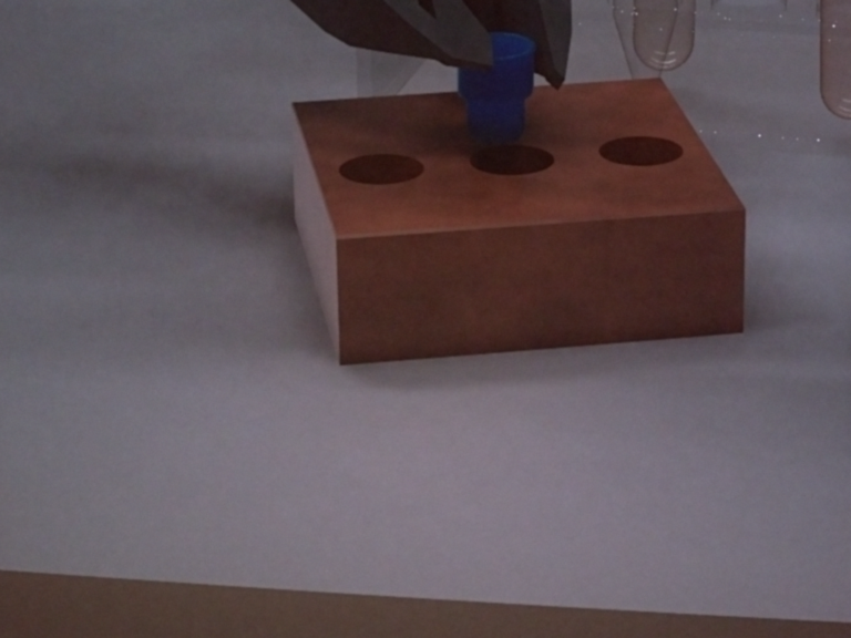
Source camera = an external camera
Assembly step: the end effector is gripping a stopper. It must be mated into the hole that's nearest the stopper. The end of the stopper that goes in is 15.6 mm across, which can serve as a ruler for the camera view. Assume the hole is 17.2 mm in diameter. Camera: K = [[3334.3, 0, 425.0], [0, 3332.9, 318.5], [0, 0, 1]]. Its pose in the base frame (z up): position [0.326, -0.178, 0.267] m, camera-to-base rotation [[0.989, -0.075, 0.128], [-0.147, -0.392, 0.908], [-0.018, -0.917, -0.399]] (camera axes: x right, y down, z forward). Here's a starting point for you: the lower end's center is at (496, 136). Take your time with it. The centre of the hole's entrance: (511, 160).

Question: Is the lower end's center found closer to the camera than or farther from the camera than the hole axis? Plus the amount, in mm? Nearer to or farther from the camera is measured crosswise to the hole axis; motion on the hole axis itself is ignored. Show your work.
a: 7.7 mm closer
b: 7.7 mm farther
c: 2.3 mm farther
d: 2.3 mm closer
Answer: Lower end at (496, 136), hole at (511, 160)
Gap along the axis ≈ 2.3 mm
Pushed straight in, it lands at (496, 146)
Its miss has a component of 13.4 px farther from the camera
Scale that way ≈ 1.74 px/mm
Offset = 13.4 / 1.74 = 7.7 mm
=> b
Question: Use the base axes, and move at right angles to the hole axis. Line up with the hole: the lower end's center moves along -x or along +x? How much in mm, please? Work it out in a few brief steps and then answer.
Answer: Move right ≈ 3.2 mm, along [0.99, -0.16, 0.00]
Move farther from the camera ≈ -7.7 mm, along [0.16, 0.99, 0.00]
x: 3.2 × 0.99 + -7.7 × 0.16 = 1.9 mm
=> 1.9 mm +x
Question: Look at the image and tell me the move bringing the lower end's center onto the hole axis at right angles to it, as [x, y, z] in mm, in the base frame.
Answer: [1.9, -8.1, 0.0]
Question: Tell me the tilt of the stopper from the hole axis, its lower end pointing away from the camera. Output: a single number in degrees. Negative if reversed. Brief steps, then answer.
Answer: If it were straight, the stopper would be seen about 70° from end-on
It's seen about 69° from end-on
Its rear end leans 70 - 69 = 1° closer to the camera, so its lower end points farther from the camera
=> 1
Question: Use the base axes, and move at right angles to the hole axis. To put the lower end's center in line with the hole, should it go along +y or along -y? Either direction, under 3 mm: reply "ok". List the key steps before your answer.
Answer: Move right ≈ 3.2 mm, along [0.99, -0.16, 0.00]
Move farther from the camera ≈ -7.7 mm, along [0.16, 0.99, 0.00]
y: 3.2 × -0.16 + -7.7 × 0.99 = -8.1 mm
=> -y
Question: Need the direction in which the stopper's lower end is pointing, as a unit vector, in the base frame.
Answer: [0.00, 0.01, -1.00]
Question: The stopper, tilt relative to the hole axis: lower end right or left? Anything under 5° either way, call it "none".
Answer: none
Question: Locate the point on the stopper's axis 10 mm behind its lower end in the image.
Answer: (495, 90)
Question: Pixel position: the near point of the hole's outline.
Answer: (512, 175)
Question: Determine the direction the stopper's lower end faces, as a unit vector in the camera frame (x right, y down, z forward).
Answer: [0.02, 0.91, 0.41]
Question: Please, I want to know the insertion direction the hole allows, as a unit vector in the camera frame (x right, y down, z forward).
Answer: [0.02, 0.92, 0.40]
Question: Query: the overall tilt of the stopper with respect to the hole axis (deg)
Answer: 1
